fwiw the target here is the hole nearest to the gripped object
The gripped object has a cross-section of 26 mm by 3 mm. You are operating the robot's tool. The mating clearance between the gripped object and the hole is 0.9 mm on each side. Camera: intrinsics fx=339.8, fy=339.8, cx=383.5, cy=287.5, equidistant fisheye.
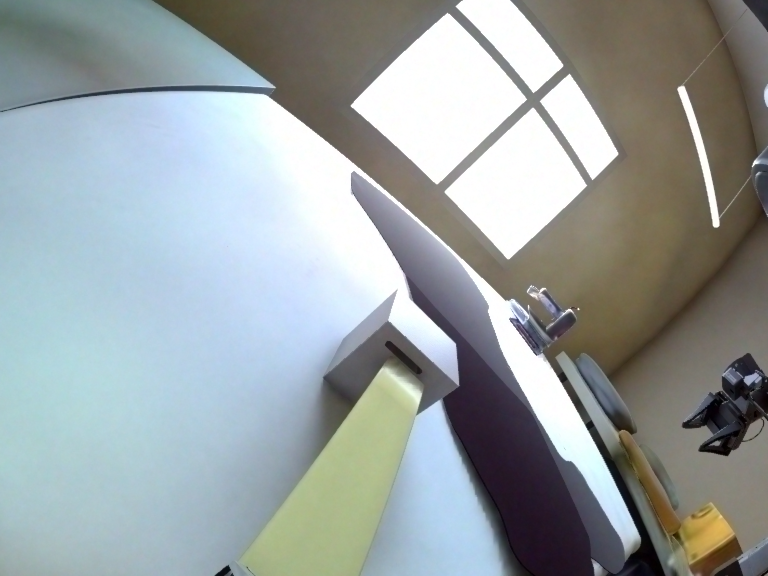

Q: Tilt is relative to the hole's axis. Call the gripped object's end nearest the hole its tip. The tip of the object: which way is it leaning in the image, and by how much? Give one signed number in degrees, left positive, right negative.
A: -6°

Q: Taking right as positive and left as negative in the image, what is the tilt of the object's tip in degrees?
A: 6°

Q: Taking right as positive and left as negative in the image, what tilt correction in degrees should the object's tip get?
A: -6°

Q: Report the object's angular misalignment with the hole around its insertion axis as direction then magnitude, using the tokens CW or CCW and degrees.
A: CCW 5

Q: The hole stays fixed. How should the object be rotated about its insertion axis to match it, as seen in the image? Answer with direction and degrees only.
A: clockwise 5 degrees

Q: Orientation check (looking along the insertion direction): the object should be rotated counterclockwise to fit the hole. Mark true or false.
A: False

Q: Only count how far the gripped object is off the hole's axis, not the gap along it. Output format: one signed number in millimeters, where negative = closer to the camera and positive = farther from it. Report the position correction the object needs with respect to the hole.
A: -5.8

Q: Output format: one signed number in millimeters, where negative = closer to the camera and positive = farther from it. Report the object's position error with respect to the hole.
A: 5.8

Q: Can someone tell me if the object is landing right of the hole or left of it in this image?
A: It's landing right of it.

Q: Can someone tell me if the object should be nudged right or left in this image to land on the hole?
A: It should be nudged left.

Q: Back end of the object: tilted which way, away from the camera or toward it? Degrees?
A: Toward the camera, 12°

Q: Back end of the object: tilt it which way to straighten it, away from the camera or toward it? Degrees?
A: Away from the camera, 12°
